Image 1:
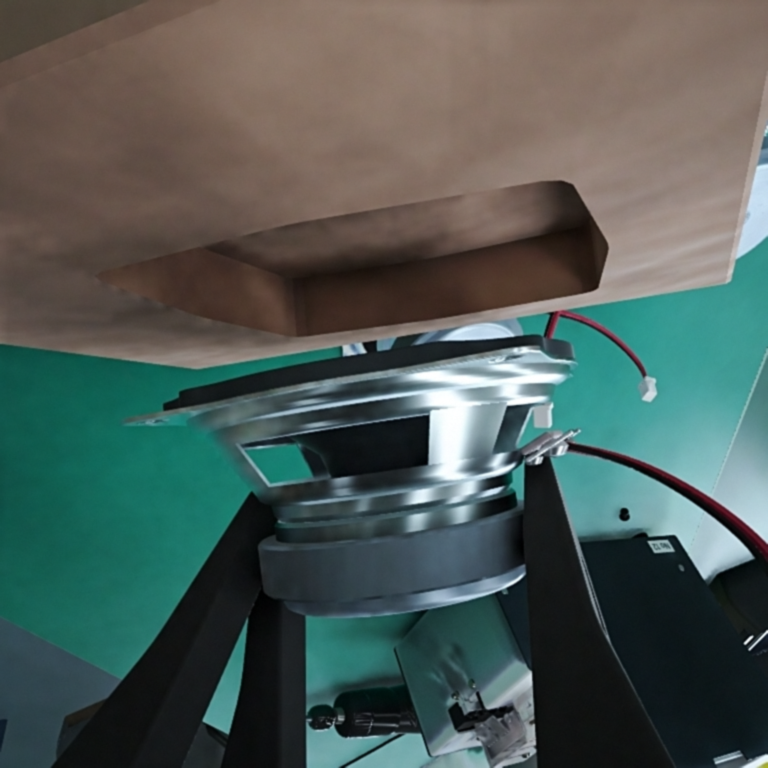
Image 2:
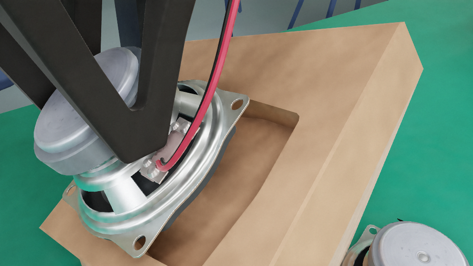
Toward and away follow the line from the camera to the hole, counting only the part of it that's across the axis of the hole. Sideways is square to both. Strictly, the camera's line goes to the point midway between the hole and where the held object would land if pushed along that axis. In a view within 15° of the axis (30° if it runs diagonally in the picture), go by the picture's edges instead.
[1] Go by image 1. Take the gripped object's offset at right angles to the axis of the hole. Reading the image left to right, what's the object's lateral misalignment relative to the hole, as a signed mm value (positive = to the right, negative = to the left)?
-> -2.9 mm

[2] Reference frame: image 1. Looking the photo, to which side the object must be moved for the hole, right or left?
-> Right

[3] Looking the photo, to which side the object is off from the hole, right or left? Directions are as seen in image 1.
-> Left

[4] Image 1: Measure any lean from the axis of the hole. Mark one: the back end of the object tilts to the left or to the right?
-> right

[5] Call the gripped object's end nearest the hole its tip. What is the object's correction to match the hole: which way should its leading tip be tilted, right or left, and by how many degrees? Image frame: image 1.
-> Right, 3.1 degrees

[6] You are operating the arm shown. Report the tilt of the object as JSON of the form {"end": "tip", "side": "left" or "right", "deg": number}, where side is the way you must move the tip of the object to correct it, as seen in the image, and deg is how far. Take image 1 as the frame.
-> {"end": "tip", "side": "right", "deg": 3.1}

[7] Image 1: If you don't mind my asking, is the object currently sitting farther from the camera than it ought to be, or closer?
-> farther
